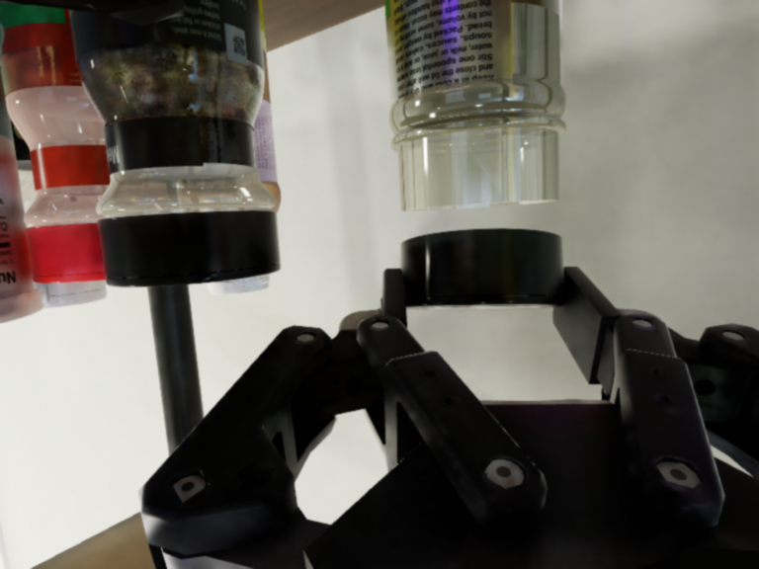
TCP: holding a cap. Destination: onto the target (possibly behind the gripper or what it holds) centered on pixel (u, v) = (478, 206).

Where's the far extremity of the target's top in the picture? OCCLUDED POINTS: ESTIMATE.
(478, 207)

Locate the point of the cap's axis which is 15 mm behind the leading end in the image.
(479, 287)

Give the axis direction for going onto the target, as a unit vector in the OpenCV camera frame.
[-0.06, -0.99, -0.12]

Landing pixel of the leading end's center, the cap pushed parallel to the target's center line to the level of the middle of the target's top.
(477, 206)

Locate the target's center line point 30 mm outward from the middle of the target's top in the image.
(481, 295)

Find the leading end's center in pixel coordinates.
(478, 243)

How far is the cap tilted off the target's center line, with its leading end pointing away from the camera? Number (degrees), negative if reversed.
12

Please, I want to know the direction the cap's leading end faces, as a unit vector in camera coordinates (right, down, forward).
[-0.01, -1.00, 0.08]

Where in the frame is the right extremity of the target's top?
(555, 201)

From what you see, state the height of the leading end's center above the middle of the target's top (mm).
12.6

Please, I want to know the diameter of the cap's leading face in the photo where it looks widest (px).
163

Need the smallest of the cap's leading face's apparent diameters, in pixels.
26
